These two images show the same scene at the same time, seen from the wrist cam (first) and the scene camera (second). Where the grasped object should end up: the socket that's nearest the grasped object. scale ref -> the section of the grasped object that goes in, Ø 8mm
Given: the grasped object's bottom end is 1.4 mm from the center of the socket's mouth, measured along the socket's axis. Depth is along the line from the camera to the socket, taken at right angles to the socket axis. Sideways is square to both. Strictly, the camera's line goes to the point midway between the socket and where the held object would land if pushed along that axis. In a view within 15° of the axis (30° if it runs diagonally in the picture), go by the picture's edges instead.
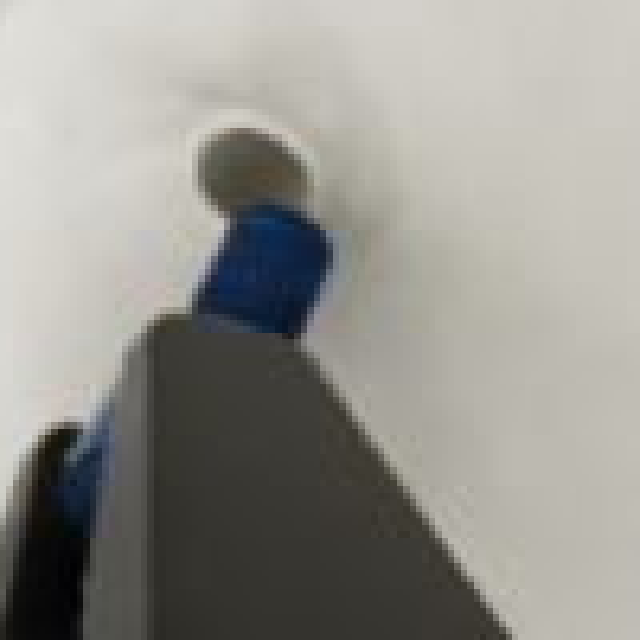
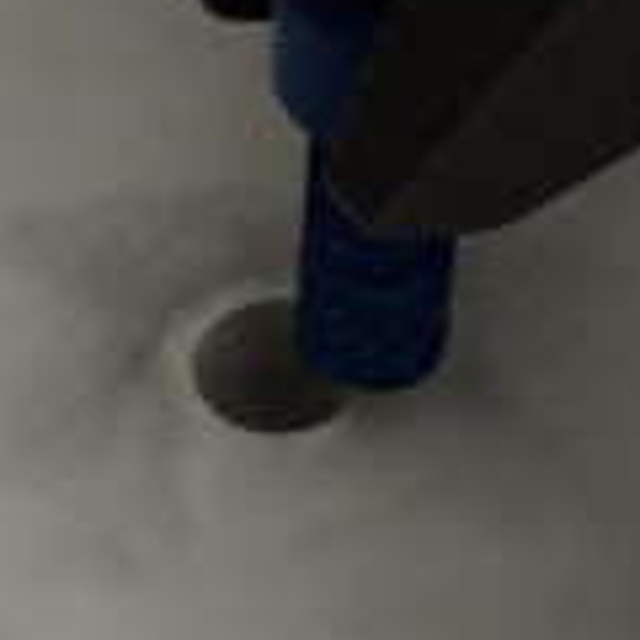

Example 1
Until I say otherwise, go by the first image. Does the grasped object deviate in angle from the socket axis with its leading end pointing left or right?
Left
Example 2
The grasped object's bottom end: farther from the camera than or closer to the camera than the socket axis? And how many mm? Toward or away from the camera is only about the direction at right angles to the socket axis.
2.5 mm farther
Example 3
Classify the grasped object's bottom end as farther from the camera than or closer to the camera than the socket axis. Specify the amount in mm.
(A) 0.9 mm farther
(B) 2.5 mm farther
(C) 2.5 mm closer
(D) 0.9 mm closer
B
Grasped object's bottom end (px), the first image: (279, 246)
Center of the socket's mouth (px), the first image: (253, 182)
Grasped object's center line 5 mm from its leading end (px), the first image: (260, 288)
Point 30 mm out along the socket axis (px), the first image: (71, 452)
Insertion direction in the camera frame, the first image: [0.33, -0.51, 0.80]
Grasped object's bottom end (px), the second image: (369, 340)
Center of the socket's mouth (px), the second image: (278, 365)
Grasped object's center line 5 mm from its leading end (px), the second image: (375, 276)
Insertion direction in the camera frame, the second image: [0.07, 0.59, 0.81]
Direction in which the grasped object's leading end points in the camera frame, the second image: [0.01, 0.63, 0.77]
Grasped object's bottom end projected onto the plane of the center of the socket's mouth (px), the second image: (369, 357)
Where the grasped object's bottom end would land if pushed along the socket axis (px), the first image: (286, 235)
